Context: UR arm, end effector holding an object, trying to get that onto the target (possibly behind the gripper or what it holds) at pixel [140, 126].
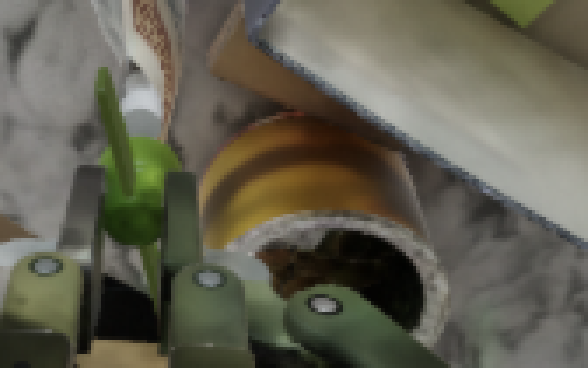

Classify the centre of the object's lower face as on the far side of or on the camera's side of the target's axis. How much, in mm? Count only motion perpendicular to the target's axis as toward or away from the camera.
Far side, 4.5 mm
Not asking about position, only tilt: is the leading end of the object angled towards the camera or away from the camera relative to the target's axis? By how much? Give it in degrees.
Towards, 2°
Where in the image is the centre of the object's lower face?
[140, 163]
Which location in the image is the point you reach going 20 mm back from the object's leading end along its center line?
[136, 224]
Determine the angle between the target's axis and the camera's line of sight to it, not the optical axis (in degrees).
34°
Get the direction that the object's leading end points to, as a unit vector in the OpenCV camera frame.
[0.04, -0.58, 0.82]
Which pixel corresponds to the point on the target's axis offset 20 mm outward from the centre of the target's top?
[136, 181]
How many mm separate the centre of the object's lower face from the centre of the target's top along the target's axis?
7.5 mm
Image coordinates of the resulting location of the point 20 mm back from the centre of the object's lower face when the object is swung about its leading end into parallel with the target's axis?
[136, 222]
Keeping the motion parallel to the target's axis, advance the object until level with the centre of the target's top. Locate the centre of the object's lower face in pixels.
[141, 143]
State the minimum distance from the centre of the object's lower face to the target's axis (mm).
4.6 mm
